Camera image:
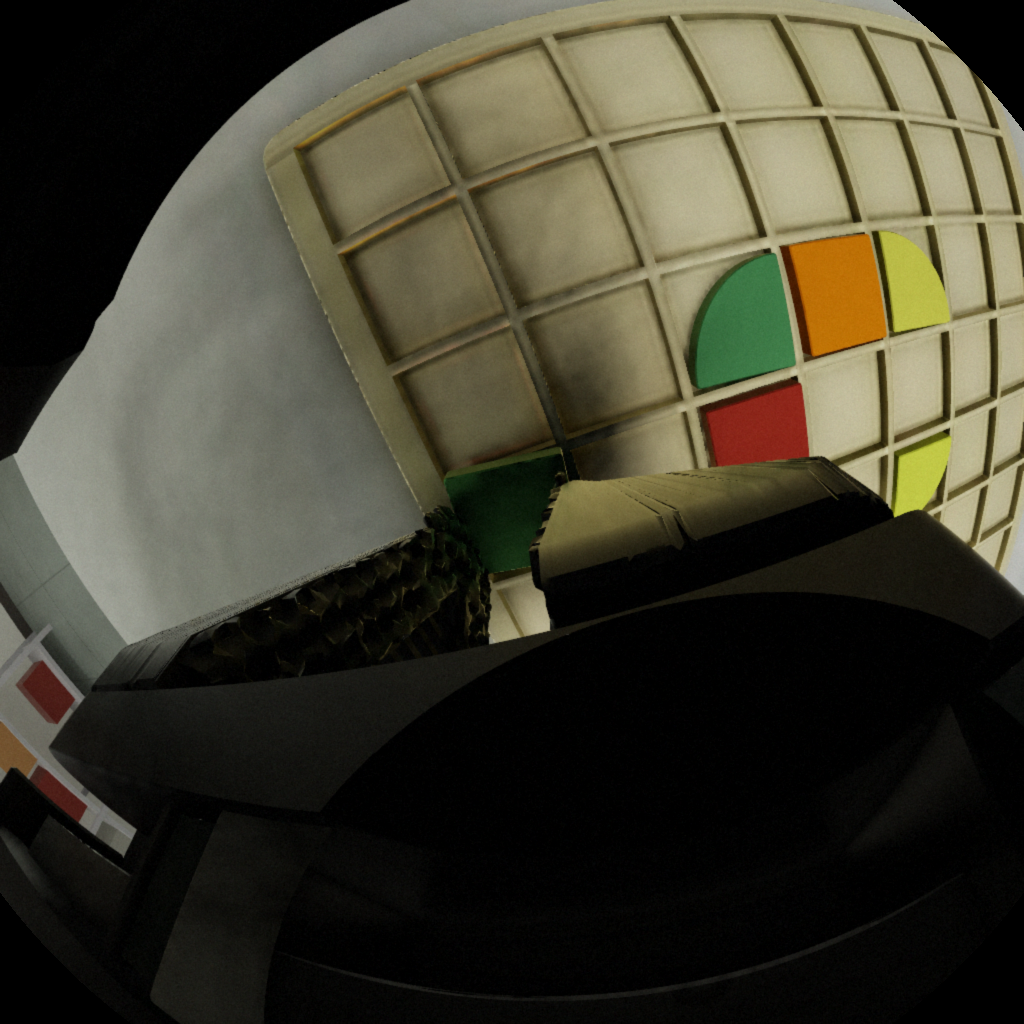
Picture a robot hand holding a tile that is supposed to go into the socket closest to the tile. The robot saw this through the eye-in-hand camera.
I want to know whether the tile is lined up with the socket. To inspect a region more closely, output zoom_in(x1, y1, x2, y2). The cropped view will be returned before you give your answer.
zoom_in(310, 350, 640, 680)
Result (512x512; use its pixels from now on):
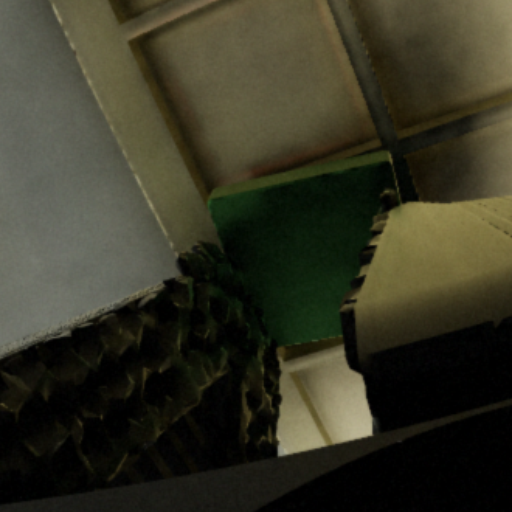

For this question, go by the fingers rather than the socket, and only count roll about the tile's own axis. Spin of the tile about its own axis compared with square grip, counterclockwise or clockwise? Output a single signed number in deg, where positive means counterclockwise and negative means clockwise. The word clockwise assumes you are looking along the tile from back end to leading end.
-5.4

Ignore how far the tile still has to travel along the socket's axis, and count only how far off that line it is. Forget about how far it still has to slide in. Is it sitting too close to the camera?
Yes

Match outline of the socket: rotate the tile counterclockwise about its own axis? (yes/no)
Yes

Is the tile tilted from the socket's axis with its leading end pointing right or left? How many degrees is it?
0.6° right

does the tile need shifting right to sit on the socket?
yes

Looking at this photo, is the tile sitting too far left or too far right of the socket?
It's sitting too far left.
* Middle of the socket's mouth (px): [331, 270]
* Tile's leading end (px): [320, 248]
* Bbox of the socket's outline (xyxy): [211, 160, 443, 362]
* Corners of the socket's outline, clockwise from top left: [211, 221], [387, 160], [443, 314], [283, 362]
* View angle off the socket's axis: 29.5°
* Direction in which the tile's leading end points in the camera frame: [0.05, -0.46, 0.88]
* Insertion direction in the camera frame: [0.04, -0.47, 0.88]
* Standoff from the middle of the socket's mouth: 1 mm
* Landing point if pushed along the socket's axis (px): [321, 244]
